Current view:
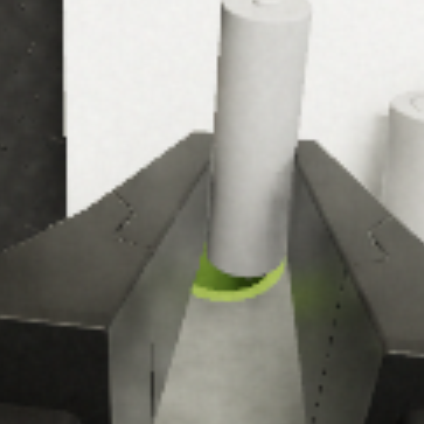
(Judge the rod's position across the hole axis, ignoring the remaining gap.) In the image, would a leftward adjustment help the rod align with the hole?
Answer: Yes
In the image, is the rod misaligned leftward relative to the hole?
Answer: No
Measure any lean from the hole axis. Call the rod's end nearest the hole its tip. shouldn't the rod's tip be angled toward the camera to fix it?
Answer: no
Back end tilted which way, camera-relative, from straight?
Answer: Away from the camera.
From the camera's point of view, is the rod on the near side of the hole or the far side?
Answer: The near side.
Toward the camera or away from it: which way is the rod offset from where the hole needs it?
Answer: Toward
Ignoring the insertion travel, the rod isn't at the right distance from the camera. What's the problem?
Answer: It's too close to the camera.
